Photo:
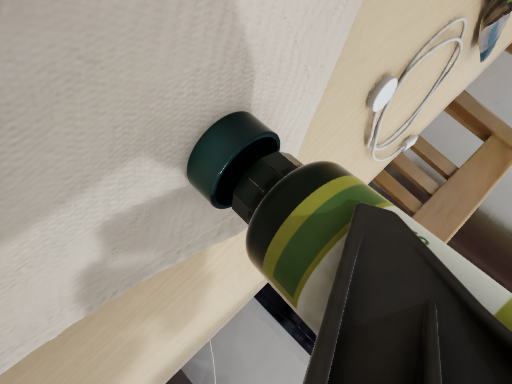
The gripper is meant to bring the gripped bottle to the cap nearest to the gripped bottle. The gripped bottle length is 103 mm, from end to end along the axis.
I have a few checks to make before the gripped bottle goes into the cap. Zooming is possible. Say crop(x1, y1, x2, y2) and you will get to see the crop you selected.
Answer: crop(200, 120, 380, 300)
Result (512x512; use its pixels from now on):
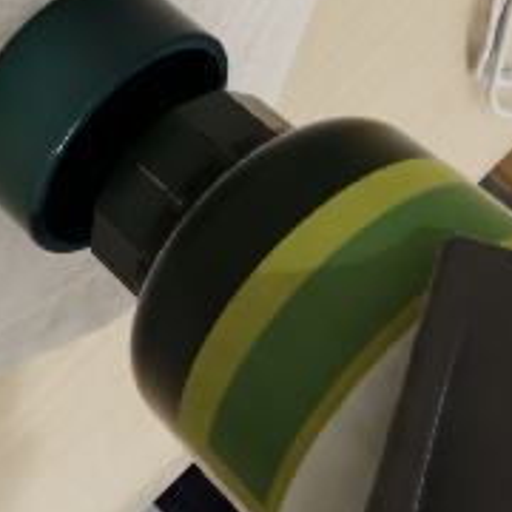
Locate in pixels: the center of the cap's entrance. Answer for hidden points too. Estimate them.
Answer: [134, 149]
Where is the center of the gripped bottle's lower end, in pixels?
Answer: [183, 187]
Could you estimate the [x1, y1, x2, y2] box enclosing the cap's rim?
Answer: [42, 48, 220, 243]
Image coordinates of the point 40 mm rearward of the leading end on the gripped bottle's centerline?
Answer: [383, 367]
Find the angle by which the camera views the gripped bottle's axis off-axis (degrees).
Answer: 58 degrees
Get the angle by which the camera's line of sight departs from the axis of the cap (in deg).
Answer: 65 degrees
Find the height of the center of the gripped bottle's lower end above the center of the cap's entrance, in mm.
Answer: 8 mm
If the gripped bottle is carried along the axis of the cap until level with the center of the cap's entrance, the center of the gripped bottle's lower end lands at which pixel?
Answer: [147, 155]
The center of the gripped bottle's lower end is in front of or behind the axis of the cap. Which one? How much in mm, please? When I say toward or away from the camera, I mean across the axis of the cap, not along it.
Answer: behind, 5 mm
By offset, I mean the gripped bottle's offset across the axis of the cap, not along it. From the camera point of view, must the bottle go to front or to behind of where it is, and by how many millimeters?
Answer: To front, 5 mm
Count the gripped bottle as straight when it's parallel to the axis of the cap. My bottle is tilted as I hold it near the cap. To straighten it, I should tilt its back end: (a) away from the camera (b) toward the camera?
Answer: a
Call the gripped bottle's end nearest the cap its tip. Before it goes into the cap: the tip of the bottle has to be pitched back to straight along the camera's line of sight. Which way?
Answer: Toward the lens
